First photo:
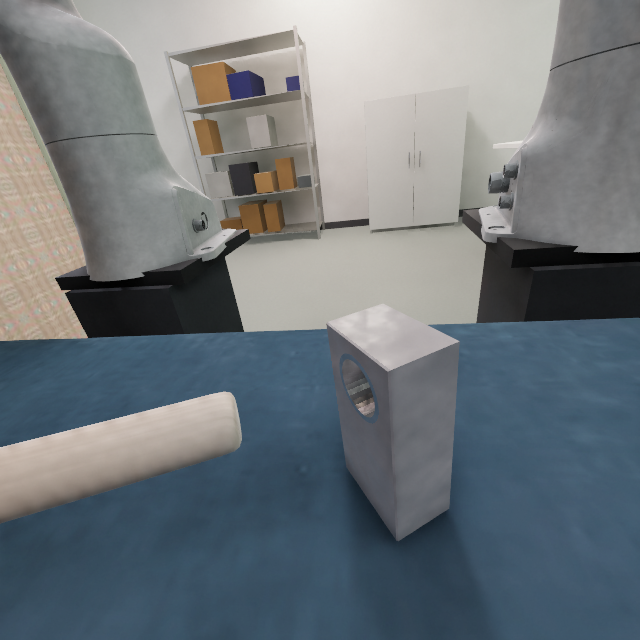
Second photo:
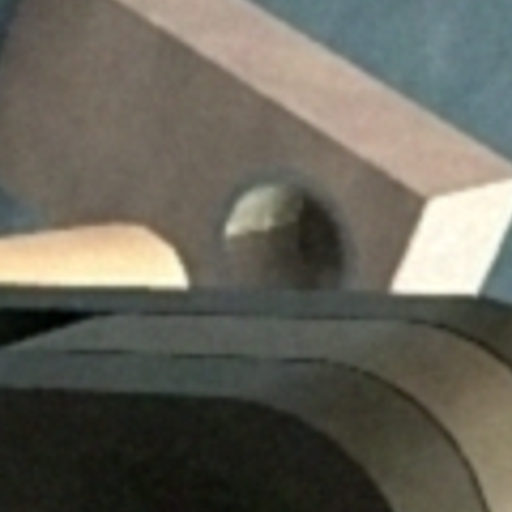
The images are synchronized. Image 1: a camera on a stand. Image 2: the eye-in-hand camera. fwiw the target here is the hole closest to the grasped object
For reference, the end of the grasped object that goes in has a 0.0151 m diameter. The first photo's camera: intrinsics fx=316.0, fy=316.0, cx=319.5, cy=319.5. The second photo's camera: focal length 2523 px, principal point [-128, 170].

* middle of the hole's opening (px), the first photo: [357, 388]
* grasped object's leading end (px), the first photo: [238, 418]
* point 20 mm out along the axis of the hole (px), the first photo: [290, 416]
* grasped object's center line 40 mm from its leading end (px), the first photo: [51, 466]
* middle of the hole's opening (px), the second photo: [283, 254]
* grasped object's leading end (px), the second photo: [136, 291]
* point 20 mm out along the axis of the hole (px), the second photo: [176, 281]
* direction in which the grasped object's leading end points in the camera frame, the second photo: [0.61, -0.03, 0.79]
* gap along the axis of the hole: 32 mm
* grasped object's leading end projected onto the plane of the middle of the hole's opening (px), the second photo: [314, 247]
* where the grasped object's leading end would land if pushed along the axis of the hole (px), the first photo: [350, 373]

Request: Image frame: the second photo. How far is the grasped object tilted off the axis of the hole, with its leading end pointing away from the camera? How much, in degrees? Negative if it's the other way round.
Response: +8

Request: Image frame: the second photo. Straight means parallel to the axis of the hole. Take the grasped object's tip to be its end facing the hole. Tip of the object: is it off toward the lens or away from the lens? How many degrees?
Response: Away from the lens, 8°

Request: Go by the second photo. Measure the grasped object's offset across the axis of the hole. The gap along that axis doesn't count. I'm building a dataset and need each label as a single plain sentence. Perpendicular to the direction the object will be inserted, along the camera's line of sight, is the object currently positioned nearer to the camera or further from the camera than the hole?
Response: It is positioned nearer to the camera.

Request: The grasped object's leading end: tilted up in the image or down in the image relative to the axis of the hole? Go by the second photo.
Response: down

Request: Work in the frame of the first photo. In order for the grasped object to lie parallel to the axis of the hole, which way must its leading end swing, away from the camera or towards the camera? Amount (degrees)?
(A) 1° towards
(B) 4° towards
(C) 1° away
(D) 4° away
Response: D

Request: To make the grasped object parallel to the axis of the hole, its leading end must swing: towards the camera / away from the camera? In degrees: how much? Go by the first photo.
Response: away, 4°
